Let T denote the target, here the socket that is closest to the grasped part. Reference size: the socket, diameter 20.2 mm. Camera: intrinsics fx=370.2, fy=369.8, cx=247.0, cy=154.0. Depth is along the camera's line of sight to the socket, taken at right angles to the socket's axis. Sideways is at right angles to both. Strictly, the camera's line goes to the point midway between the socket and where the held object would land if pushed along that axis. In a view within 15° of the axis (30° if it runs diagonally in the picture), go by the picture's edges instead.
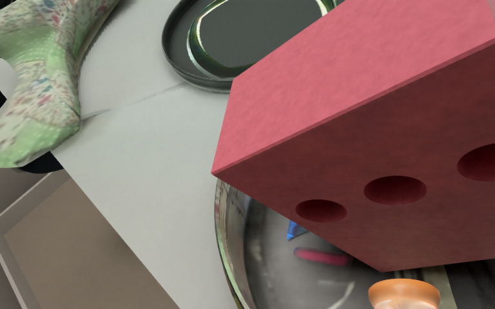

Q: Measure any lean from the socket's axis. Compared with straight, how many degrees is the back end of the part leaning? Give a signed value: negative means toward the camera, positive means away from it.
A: -6°

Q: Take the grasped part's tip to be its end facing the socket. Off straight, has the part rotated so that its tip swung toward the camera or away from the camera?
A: Away from the camera

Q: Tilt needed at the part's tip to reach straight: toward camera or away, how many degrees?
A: Toward, 6°

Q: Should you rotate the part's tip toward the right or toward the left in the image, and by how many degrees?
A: Toward the right, 2°

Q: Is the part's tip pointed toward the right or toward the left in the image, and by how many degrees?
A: Toward the left, 2°

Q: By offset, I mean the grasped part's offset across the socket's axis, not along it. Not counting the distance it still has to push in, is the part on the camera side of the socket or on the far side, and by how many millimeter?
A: On the far side, 1.9 mm.

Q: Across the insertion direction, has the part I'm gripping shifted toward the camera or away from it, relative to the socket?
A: It has shifted away from the camera.

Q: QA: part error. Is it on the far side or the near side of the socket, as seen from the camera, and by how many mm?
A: Far side, 1.9 mm
